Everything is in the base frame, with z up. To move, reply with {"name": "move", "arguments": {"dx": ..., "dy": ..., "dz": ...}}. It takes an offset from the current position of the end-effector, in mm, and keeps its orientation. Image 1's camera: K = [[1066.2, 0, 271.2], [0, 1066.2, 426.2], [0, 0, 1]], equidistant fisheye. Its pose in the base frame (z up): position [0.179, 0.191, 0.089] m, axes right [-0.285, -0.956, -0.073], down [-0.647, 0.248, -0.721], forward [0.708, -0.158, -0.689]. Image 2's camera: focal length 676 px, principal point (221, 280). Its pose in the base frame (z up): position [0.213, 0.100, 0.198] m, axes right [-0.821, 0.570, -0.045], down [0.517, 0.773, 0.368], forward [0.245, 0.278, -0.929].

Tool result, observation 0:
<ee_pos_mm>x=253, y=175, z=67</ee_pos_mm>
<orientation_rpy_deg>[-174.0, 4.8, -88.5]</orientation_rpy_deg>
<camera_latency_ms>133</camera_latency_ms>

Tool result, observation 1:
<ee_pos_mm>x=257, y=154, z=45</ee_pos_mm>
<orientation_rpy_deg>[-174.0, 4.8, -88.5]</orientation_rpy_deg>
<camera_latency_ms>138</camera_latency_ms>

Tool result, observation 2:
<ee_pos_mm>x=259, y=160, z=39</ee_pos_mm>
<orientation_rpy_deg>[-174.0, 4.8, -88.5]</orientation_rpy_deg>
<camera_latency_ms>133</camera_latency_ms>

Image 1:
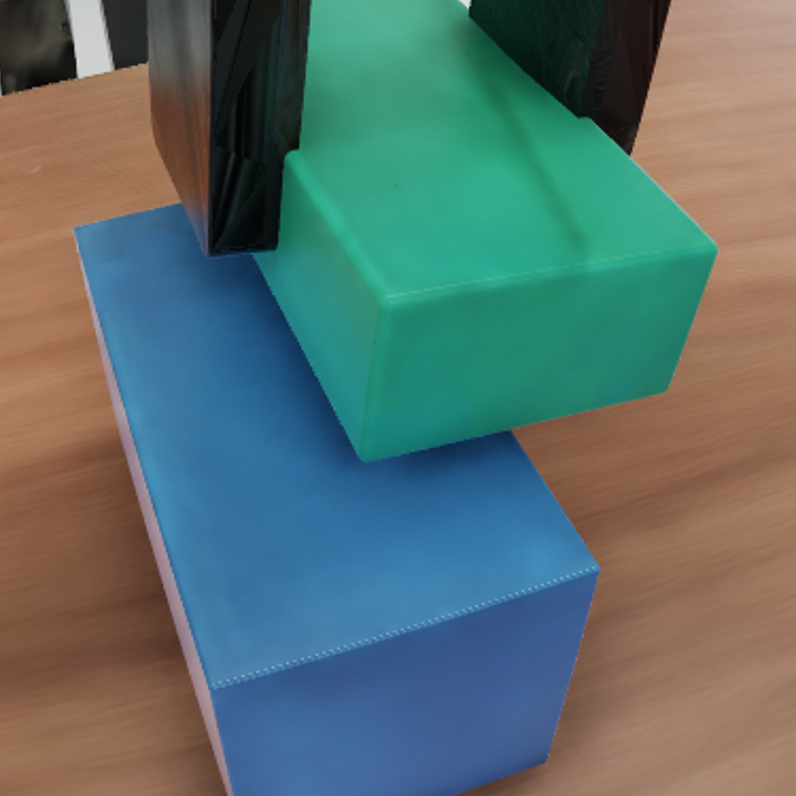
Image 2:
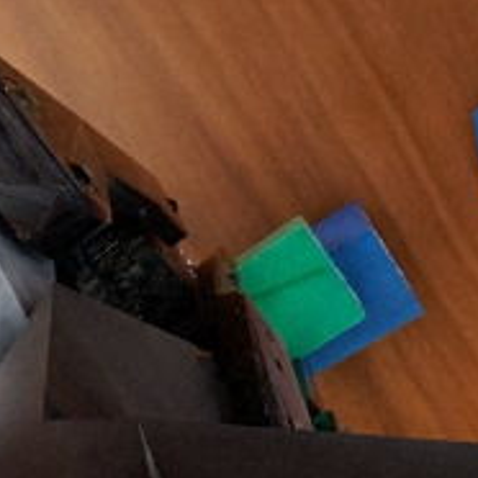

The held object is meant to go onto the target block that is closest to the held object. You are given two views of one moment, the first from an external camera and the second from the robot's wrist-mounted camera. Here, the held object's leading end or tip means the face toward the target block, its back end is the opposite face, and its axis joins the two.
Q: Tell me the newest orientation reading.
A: [-174.0, 4.8, -88.5]
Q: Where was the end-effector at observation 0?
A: x=253, y=175, z=67
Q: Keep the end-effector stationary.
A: {"name": "move", "arguments": {"dx": 0, "dy": 0, "dz": 0}}
